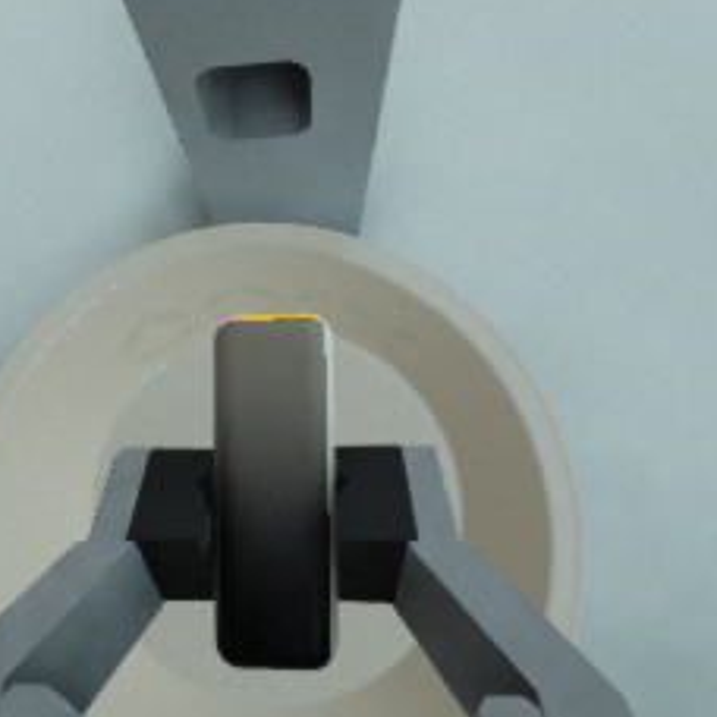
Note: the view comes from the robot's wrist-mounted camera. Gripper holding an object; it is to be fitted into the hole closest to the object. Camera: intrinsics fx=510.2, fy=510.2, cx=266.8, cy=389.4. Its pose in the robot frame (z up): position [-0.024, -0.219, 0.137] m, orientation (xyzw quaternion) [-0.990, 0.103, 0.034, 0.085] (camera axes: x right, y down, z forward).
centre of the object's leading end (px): (274, 321)
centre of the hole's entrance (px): (256, 104)
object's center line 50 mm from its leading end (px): (278, 640)
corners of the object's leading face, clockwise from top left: (215, 312), (326, 309), (324, 328), (232, 331)
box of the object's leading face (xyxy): [215, 309, 326, 331]
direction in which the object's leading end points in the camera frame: [-0.01, -1.00, 0.07]
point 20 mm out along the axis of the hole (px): (257, 210)
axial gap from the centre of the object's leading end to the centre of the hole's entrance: 39.8 mm
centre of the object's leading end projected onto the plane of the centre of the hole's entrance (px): (270, 100)
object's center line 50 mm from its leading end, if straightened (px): (280, 652)
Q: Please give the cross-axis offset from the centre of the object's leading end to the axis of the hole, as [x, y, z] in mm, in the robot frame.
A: [-2.5, 0.5, -0.7]
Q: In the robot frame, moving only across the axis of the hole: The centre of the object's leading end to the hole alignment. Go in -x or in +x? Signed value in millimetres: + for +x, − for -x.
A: -2.5
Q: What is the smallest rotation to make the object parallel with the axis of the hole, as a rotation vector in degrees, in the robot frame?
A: [-5, 1, 1]
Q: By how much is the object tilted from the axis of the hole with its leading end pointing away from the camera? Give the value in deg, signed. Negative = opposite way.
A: -6
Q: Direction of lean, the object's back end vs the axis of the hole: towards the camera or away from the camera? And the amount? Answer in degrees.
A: away, 6 deg
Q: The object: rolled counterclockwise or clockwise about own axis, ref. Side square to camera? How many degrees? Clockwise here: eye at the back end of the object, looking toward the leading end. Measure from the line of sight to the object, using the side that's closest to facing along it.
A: counterclockwise, 4 deg
